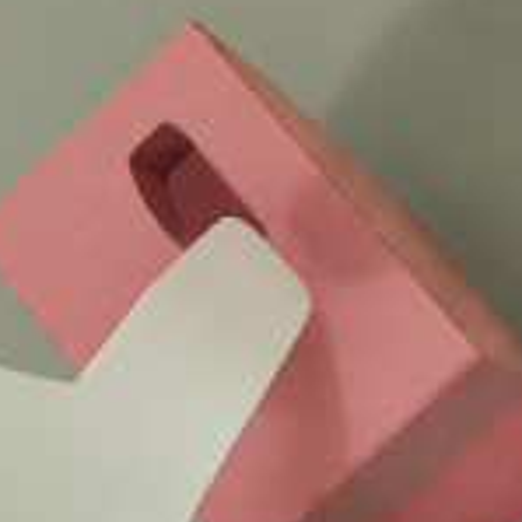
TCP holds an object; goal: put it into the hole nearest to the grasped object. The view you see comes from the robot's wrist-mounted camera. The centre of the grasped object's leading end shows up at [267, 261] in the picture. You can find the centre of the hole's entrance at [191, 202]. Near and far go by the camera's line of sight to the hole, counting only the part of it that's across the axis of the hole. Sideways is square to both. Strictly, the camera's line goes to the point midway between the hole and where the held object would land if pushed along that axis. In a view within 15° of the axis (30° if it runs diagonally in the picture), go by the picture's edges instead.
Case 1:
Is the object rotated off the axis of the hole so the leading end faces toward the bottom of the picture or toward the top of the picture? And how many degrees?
up, 8°

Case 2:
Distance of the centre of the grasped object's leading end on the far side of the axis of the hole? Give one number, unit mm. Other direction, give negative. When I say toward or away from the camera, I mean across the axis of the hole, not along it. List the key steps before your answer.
Leading end at [267, 261], hole at [191, 202]
Gap along the axis ≈ 6.2 mm
Pushed straight in, it lands at [286, 271]
Its miss has a component of 116.7 px to the near side
Scale that way ≈ 9.84 px/mm
Offset = 116.7 / 9.84 = 11.9 mm
Answer: -11.9

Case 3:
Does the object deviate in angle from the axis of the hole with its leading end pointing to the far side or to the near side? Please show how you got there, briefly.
Leading end at [267, 261]
50 mm back along its center line: [206, 343]
If it were straight, that would be at [48, 149]
The difference has a component of 212.2 px to the near side
At about 13.39 px/mm, that's 212.2 / 13.39 = 15.8 mm
Its tail end leans asin(15.8 / 50) = 18° that way, so its leading end points to the far side
Answer: far side

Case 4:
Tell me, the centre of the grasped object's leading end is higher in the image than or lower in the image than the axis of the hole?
lower

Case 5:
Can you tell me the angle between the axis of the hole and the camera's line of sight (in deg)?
22°

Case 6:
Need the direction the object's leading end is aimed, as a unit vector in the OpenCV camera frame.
[-0.01, -0.18, 0.98]
